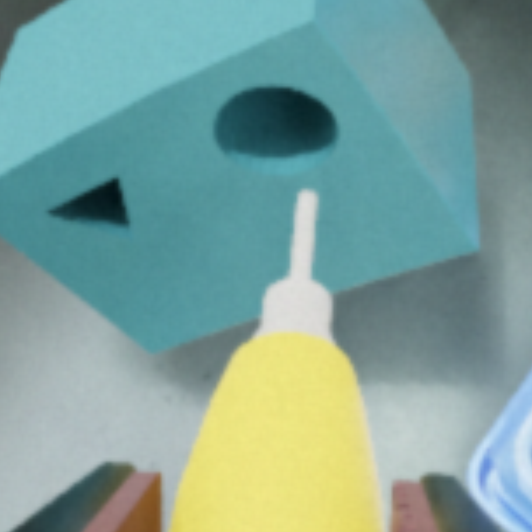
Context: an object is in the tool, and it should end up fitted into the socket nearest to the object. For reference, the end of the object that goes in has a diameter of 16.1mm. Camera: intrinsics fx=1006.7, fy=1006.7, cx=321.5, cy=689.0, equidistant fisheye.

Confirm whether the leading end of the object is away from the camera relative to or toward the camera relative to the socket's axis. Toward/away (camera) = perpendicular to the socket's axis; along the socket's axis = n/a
toward

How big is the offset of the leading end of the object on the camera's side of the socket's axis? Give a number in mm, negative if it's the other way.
2.7

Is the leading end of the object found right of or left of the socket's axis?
right

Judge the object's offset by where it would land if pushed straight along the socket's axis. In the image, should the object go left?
Yes

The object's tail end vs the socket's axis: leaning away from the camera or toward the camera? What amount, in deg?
8.5° toward
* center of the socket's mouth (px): (275, 132)
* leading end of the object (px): (307, 198)
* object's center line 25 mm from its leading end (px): (297, 306)
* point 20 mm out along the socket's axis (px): (265, 216)
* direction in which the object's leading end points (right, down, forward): [0.04, -0.91, 0.42]
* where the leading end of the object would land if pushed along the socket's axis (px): (314, 124)
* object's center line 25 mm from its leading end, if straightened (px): (296, 324)
